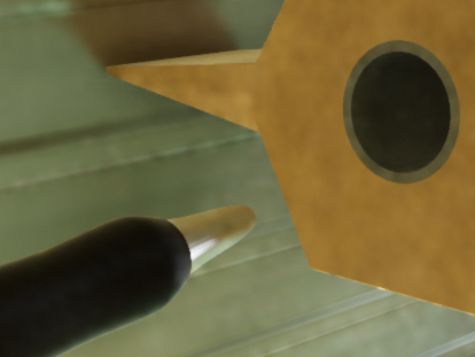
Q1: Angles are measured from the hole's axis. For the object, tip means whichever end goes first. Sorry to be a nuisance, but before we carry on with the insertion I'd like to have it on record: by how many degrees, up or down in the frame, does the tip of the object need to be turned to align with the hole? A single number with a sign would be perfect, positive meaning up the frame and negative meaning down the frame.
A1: -5.9°

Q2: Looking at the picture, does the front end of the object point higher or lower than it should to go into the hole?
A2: higher

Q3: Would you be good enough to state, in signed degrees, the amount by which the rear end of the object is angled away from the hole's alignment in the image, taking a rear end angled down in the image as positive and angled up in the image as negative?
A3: +5.9°

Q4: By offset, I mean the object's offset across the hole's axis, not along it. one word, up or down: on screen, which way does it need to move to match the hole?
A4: up

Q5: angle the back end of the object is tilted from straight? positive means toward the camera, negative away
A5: +7.4°

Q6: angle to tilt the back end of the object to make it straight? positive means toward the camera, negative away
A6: -7.4°

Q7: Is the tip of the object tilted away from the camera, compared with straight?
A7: Yes

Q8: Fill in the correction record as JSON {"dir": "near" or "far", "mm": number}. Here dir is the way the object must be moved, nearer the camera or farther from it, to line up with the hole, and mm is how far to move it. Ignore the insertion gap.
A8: {"dir": "near", "mm": 11.1}
